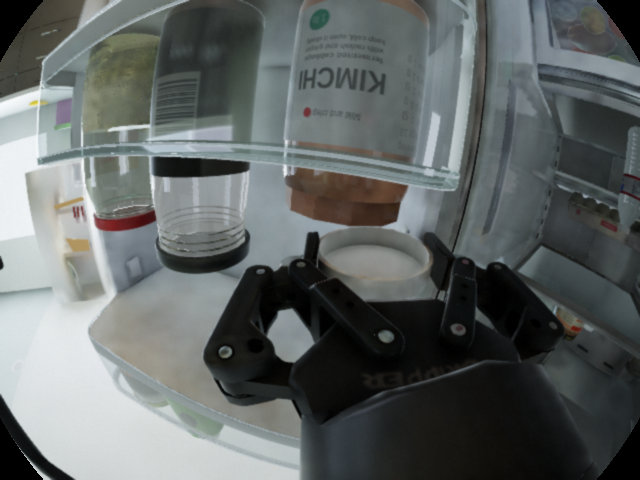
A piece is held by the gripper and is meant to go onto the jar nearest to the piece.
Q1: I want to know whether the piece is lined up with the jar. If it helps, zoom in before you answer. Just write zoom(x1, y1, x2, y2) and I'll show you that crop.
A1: zoom(180, 10, 520, 350)
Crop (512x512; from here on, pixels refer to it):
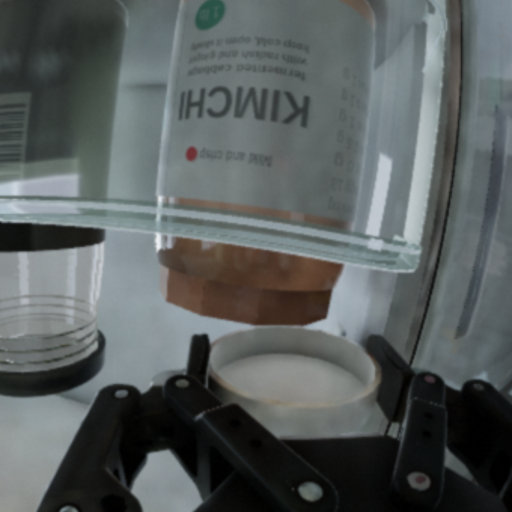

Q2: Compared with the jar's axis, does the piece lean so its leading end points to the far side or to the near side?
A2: near side

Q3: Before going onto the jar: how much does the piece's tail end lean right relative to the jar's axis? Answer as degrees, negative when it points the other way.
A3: 6

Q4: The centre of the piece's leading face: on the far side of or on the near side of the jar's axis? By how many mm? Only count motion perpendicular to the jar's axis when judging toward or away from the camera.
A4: Hard to tell from this view: somewhere between 4.0 mm to the near side and 6.0 mm to the far side. A closer look or another angle would help.
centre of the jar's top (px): (243, 297)
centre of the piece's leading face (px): (293, 357)
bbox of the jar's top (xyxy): [159, 277, 326, 326]
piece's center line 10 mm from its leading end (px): (291, 379)
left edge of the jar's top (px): (163, 284)
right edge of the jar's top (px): (327, 311)
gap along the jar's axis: 21.5 mm
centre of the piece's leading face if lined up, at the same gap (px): (236, 347)
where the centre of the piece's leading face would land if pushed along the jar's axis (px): (303, 307)
